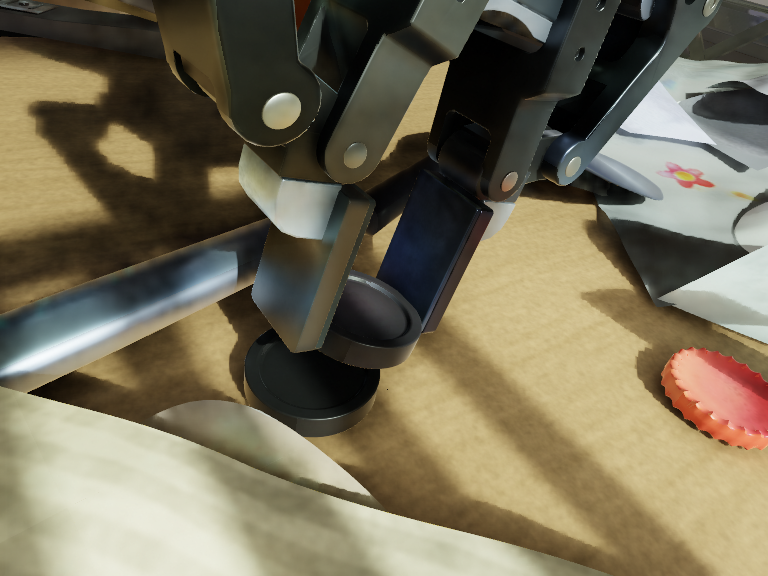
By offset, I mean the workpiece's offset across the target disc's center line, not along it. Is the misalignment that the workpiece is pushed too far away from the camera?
Yes

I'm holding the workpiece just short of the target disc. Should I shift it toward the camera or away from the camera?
I should shift it toward the camera.

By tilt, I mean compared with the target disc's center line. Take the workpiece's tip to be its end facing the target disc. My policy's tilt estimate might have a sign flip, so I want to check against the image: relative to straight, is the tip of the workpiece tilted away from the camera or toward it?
The tip is tilted toward the camera.

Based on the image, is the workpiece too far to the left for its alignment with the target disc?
No

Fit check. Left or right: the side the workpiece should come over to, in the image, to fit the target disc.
Left

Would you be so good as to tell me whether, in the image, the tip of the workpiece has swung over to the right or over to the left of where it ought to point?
It has swung 11° over to the left.

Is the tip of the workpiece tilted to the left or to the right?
The tip is tilted to the left.

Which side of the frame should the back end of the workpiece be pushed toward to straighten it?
Left
